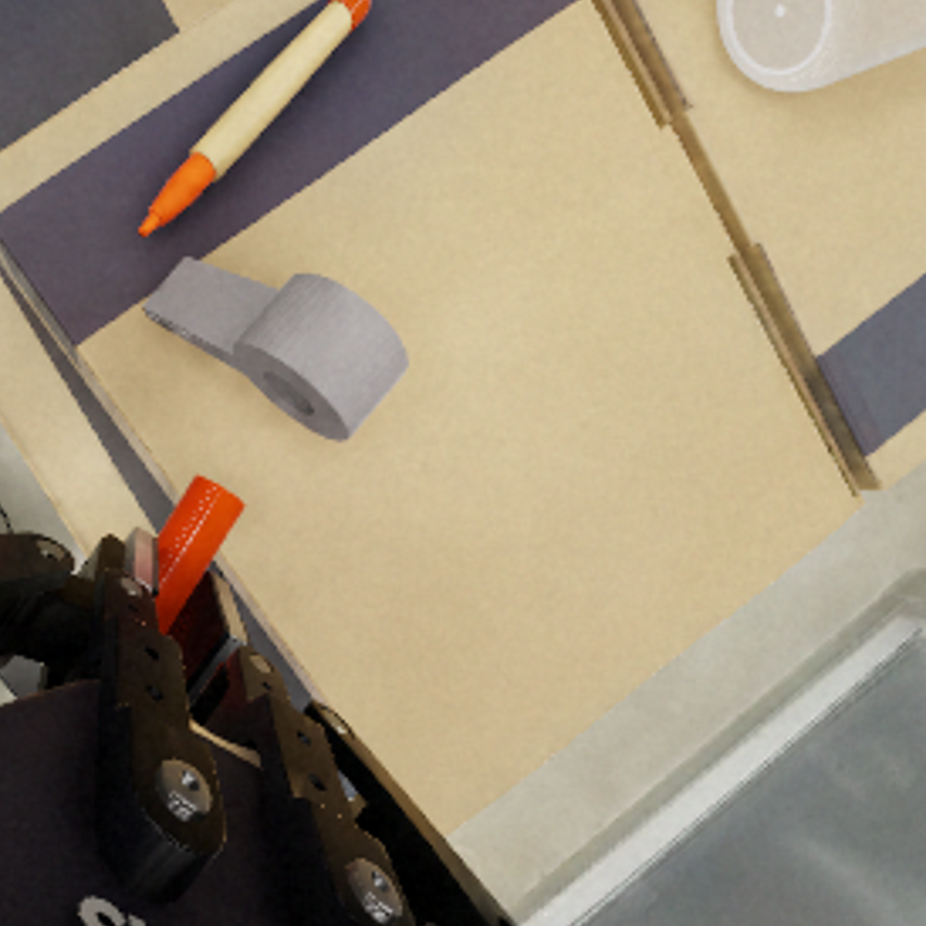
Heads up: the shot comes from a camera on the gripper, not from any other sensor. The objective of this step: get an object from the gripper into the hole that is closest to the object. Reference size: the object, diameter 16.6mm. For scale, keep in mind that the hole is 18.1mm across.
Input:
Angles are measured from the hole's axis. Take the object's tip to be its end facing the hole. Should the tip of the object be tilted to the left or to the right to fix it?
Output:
The tip should be tilted to the right.

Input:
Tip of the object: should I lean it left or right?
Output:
Right.

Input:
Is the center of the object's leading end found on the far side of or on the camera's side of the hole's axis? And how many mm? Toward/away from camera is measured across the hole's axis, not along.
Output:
Can't tell exactly from this view: probably between 9.0 mm to the camera's side and 7.0 mm to the far side. I'd look again from closer, or from another side.
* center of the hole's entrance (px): [288, 393]
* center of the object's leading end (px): [221, 489]
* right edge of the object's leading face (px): [246, 505]
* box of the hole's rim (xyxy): [263, 371, 314, 414]
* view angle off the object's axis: 84.1 degrees
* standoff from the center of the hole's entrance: 32.8 mm
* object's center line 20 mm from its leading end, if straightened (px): [174, 543]
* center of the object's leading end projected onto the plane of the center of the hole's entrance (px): [295, 401]
